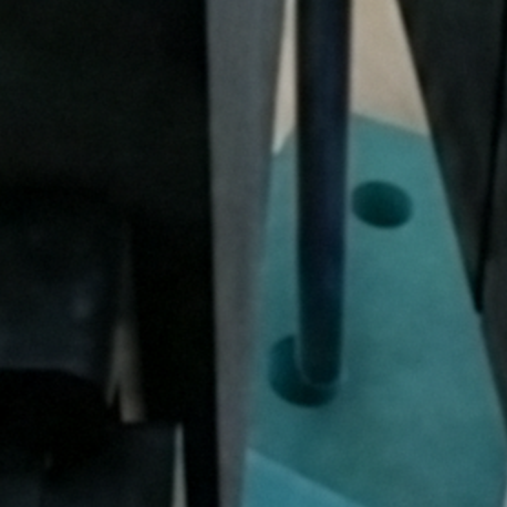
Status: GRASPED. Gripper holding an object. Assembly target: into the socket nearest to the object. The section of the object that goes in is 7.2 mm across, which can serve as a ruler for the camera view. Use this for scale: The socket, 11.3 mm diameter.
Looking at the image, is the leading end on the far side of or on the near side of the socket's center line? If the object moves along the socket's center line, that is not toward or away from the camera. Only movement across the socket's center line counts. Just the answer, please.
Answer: Near side

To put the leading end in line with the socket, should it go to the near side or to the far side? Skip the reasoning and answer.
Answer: Far side

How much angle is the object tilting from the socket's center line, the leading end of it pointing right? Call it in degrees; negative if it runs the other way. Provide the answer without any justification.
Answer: 0

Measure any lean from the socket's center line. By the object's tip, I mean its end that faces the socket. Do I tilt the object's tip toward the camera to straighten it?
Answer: Yes.

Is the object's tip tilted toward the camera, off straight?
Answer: No.
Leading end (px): (320, 370)
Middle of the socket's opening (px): (304, 369)
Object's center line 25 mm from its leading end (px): (321, 217)
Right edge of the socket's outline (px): (345, 373)
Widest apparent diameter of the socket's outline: 83 px
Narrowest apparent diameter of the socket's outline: 72 px
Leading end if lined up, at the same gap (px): (305, 356)
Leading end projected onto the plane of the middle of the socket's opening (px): (320, 382)
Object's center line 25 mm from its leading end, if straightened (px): (322, 208)
